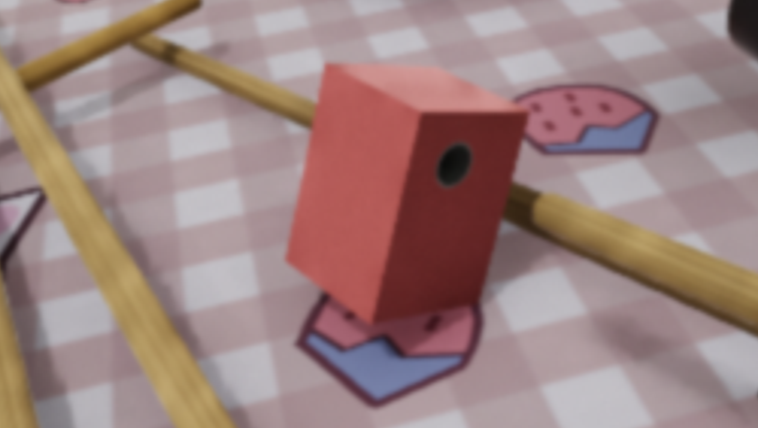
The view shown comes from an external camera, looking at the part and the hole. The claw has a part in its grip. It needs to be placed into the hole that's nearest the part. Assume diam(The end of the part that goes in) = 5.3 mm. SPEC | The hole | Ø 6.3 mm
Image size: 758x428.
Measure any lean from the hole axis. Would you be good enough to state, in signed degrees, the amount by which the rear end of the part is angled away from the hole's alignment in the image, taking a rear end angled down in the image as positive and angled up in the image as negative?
-4°
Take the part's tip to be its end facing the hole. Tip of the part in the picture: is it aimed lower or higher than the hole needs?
lower
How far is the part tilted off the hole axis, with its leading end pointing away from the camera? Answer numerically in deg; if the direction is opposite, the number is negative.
3
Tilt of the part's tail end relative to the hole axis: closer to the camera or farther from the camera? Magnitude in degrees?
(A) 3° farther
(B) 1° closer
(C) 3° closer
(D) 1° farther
C
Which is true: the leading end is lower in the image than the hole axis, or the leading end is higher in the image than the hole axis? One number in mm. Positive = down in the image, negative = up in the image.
-0.5
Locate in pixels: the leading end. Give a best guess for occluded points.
(541, 208)
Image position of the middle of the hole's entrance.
(454, 165)
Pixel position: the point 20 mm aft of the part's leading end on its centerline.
(660, 258)
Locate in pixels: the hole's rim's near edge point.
(441, 158)
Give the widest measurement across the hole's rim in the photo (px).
44
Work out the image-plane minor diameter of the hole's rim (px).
28
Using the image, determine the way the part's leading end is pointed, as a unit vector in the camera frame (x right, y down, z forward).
[-0.67, -0.29, 0.68]
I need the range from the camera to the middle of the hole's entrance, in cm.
15.3 cm
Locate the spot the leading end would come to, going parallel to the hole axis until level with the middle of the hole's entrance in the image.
(456, 162)
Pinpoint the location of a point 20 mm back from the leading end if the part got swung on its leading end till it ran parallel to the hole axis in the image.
(658, 271)
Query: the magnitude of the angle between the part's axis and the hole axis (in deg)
5
